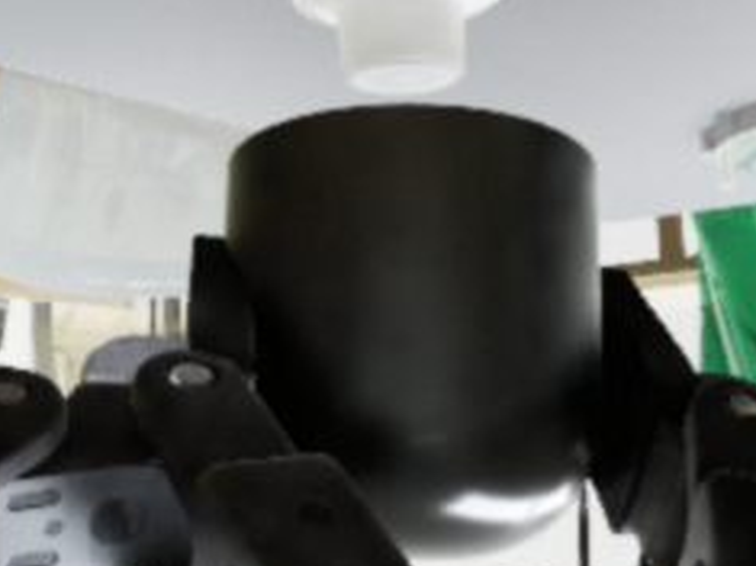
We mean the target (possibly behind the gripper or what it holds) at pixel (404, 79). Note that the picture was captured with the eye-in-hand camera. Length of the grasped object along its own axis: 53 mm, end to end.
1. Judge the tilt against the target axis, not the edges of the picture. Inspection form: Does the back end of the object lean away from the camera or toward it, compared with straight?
The back end leans 8.0° toward the camera.
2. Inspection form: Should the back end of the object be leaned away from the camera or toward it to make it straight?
The back end should be leaned 8.0° away from the camera.
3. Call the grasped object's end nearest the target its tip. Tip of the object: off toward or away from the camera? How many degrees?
Away, 8.0°
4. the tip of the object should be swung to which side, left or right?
left
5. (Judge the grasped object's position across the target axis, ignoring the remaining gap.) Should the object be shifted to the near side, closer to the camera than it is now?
No
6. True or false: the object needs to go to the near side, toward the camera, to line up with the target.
False
